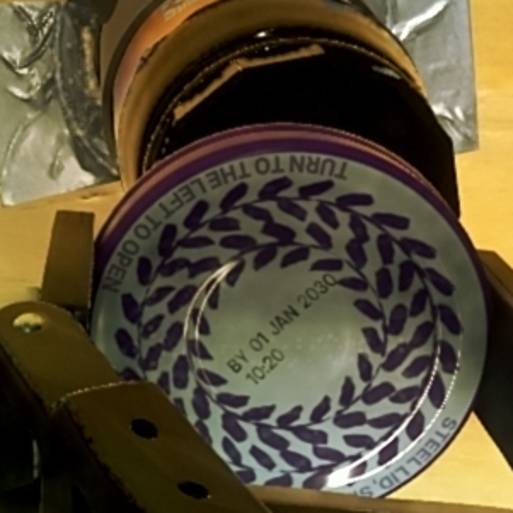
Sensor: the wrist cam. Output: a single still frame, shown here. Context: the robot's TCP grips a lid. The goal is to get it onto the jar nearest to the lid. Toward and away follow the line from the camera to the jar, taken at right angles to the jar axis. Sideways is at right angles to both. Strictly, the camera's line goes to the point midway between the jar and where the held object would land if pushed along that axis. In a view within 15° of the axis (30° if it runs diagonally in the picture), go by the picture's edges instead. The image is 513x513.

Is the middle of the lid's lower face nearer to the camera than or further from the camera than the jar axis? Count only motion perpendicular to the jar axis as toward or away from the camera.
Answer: Further

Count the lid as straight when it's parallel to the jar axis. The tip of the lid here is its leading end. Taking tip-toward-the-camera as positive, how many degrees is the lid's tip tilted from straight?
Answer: -3 degrees

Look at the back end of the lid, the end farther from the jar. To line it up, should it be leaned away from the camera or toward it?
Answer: Away

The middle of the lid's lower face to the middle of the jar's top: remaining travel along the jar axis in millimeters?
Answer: 25.0 mm

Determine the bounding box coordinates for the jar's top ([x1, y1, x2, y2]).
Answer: [148, 53, 460, 345]

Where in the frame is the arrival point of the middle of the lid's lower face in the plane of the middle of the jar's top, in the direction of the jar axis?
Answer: (253, 248)

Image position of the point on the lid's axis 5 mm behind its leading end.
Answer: (282, 328)

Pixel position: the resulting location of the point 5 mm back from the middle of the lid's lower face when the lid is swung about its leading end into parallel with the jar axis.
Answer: (282, 330)

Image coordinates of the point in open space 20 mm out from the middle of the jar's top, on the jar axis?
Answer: (328, 252)

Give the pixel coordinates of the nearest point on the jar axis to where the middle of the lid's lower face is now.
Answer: (336, 265)

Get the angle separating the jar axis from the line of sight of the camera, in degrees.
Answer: 26°

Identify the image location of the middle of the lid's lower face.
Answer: (277, 314)

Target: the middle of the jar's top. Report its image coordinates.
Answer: (304, 205)

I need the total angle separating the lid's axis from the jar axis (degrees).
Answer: 3°
